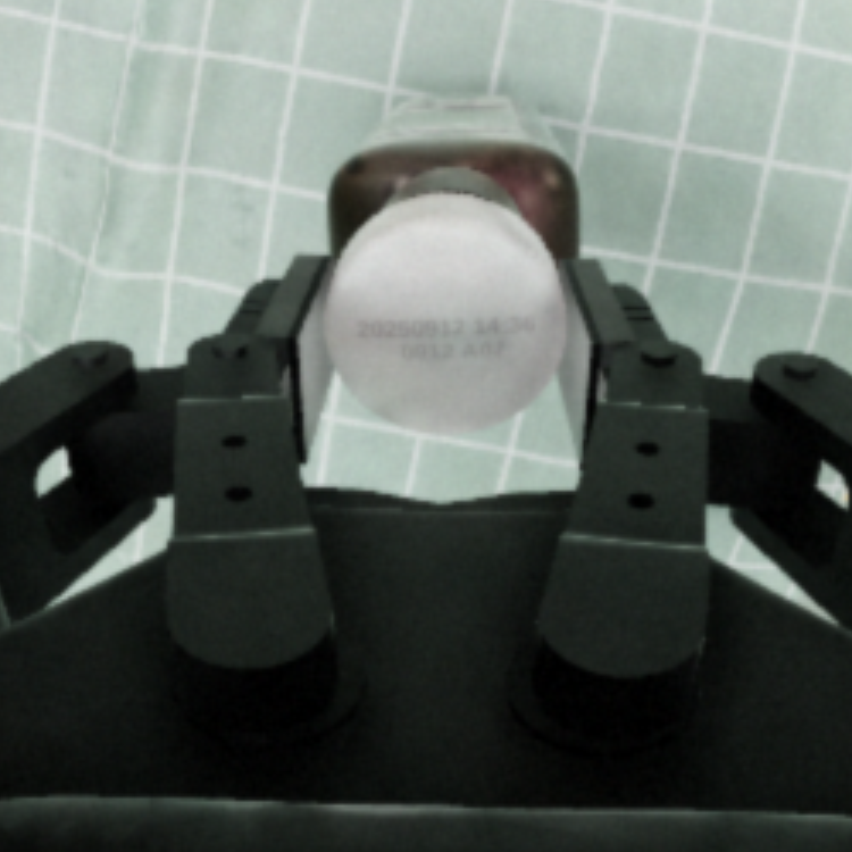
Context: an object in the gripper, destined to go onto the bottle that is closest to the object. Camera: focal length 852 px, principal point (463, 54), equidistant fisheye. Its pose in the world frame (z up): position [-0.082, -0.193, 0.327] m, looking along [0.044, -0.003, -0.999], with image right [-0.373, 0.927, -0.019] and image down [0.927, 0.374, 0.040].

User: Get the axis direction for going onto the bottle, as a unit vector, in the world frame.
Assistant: [0.00, 0.00, -1.00]
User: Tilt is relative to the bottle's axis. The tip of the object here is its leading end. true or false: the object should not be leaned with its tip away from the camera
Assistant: false
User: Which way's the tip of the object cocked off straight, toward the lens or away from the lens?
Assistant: Toward
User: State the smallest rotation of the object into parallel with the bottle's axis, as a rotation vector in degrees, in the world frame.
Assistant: [3, -3, 0]
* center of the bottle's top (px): (447, 271)
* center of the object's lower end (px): (446, 300)
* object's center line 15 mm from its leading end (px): (445, 335)
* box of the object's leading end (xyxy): [332, 191, 559, 398]
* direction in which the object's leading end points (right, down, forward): [-0.01, -0.11, 0.99]
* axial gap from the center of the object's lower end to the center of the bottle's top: 17.4 mm
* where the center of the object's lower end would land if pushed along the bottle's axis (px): (449, 273)
